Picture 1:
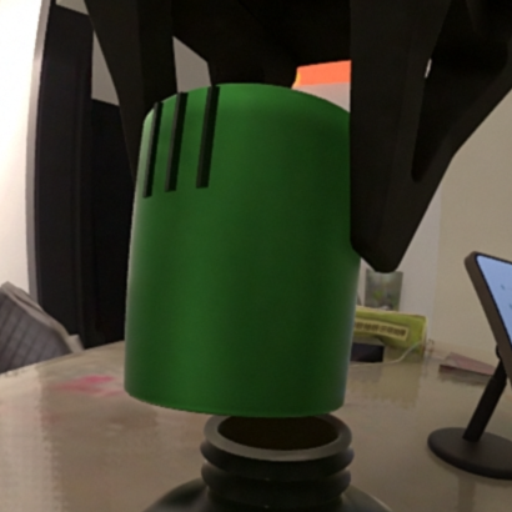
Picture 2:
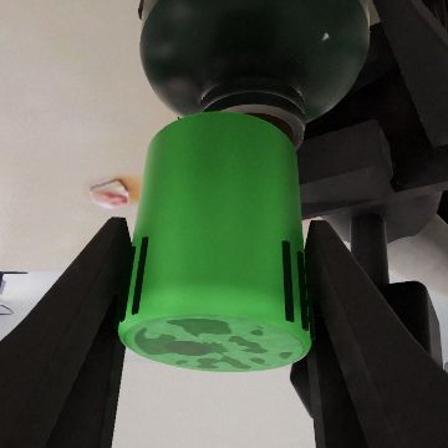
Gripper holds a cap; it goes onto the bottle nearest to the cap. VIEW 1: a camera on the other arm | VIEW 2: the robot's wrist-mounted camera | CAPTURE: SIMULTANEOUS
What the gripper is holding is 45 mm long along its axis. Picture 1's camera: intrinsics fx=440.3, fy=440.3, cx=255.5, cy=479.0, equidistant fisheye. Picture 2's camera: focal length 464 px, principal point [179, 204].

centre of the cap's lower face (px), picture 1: [234, 391]
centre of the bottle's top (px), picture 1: [278, 423]
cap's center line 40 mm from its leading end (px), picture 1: [254, 158]
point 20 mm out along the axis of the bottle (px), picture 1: [283, 304]
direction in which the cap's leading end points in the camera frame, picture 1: [-0.09, 0.93, 0.37]
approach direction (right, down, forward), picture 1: [-0.03, 0.89, 0.46]
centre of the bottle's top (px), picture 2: [250, 141]
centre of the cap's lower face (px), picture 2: [220, 164]
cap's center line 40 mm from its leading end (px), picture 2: [213, 321]
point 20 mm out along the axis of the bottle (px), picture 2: [250, 214]
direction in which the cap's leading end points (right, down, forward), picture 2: [0.08, -0.82, 0.56]
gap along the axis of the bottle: 0.005 m
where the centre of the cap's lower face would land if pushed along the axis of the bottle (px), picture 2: [220, 147]
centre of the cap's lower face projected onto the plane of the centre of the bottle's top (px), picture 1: [233, 419]
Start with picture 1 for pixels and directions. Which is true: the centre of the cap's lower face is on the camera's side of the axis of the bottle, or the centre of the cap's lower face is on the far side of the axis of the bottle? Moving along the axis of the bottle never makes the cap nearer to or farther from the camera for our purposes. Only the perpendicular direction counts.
far side
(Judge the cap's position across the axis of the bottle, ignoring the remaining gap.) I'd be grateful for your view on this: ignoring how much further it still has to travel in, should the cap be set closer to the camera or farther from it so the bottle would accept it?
closer
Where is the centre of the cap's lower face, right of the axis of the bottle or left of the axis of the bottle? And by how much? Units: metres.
left, 0.008 m
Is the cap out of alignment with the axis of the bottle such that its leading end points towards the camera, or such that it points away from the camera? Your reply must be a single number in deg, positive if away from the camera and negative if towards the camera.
-5.8
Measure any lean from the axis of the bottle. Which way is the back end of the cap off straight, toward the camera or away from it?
Away from the camera, by 5.8°.
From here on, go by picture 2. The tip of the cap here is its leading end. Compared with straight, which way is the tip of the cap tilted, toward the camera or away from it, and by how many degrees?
Away from the camera, 6.7°
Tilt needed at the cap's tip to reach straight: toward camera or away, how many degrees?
Toward, 6.7°
